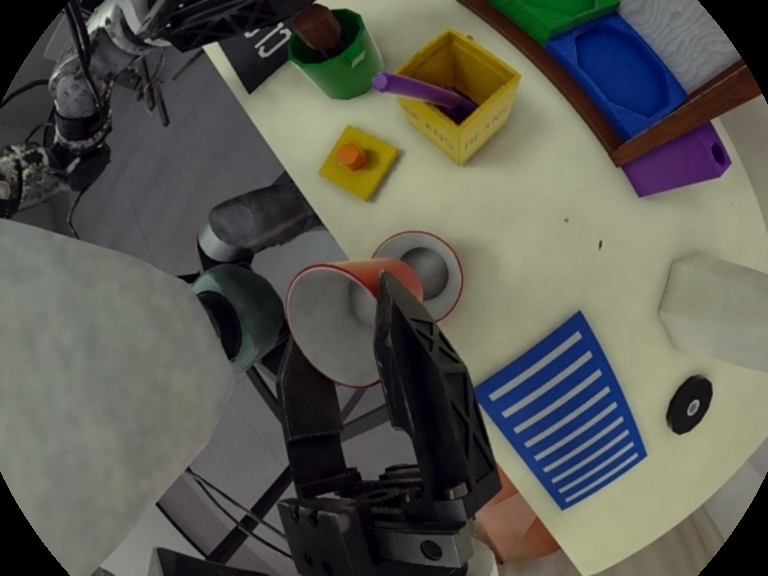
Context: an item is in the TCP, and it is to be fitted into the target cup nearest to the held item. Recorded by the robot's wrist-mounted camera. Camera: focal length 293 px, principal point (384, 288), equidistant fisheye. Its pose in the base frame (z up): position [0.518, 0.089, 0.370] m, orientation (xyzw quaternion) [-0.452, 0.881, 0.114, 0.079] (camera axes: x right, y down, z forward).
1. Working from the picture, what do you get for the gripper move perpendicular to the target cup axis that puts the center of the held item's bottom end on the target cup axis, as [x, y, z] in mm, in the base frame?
[-2.3, -11.1, 0.0]

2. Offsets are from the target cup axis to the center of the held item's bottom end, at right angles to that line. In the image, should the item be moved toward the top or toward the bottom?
Top

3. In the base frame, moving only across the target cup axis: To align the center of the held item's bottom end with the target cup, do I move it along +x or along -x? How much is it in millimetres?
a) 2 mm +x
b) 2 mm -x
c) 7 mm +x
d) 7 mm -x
b

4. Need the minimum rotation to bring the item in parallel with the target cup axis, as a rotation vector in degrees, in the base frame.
[19, 1, 0]

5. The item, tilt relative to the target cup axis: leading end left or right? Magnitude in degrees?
right, 14°

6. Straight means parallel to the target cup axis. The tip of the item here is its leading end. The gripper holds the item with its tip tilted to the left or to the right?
The tip is tilted to the right.

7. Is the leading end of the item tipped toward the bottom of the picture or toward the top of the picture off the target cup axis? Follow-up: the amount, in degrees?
up, 12°

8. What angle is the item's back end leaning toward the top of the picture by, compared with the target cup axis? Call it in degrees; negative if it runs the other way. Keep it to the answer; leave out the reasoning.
-12
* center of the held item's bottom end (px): (391, 290)
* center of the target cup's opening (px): (413, 279)
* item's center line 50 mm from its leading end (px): (334, 331)
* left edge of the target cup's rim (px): (369, 278)
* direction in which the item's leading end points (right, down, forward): [0.47, -0.31, 0.83]
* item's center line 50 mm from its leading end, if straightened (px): (361, 309)
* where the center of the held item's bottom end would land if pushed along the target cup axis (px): (395, 288)
